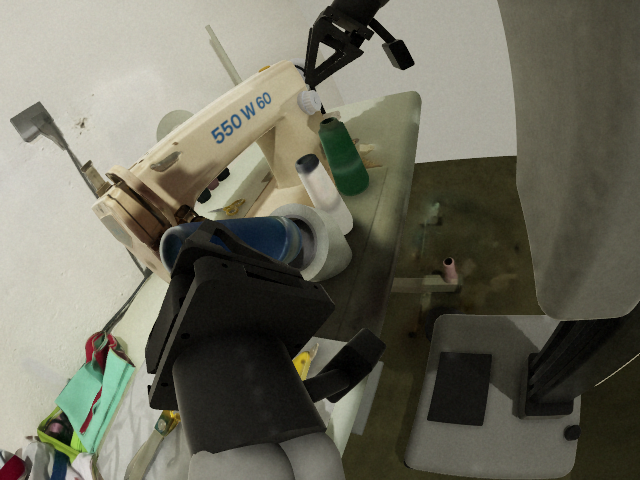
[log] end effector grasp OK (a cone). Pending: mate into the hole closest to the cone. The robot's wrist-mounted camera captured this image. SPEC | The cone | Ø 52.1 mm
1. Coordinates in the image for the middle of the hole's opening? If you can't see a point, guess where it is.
[290, 243]
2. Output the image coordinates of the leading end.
[283, 240]
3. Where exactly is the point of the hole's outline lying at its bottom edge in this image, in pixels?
[290, 270]
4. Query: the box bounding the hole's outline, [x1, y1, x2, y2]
[269, 217, 314, 270]
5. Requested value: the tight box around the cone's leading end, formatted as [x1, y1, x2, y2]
[265, 218, 302, 261]
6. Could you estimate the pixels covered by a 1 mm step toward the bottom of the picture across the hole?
0.9
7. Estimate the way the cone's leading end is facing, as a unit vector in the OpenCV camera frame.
[0.37, -0.05, 0.93]
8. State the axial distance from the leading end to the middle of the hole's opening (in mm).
4.8 mm
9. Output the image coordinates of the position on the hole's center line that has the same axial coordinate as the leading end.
[288, 243]
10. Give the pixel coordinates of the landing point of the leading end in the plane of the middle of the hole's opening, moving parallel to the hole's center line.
[285, 240]
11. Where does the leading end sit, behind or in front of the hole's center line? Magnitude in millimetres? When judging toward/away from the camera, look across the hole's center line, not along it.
Behind, 7.0 mm
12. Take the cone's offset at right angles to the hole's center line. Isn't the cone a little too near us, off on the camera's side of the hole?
No
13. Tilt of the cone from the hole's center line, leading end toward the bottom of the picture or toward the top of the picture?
Up
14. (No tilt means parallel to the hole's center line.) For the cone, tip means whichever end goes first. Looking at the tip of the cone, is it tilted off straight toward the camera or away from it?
Away
